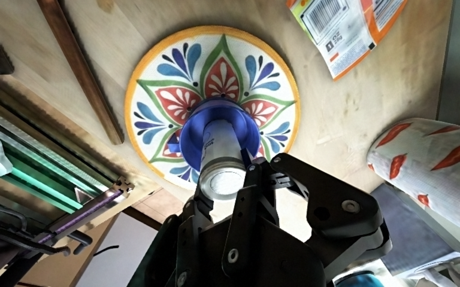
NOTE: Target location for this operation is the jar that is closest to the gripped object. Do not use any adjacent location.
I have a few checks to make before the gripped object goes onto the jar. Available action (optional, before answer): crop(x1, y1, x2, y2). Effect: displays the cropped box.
crop(150, 130, 250, 230)
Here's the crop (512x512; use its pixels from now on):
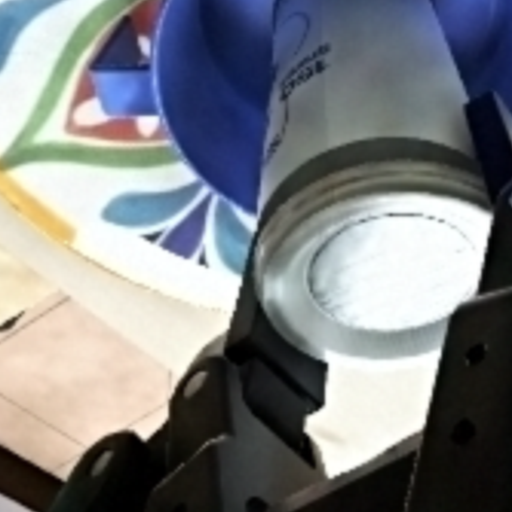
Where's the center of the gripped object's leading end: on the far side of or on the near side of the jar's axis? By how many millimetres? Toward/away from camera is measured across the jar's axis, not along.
0.3 mm to the near side
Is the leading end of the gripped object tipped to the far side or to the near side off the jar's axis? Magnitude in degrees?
5° to the near side
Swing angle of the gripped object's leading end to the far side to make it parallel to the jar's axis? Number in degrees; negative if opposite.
5
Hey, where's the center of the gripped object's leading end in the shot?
[393, 264]
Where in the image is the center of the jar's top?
[387, 245]
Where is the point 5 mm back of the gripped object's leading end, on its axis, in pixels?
[396, 285]
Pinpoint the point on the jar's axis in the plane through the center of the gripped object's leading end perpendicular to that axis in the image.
[390, 266]
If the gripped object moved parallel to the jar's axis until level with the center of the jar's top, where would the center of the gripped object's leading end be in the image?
[390, 243]
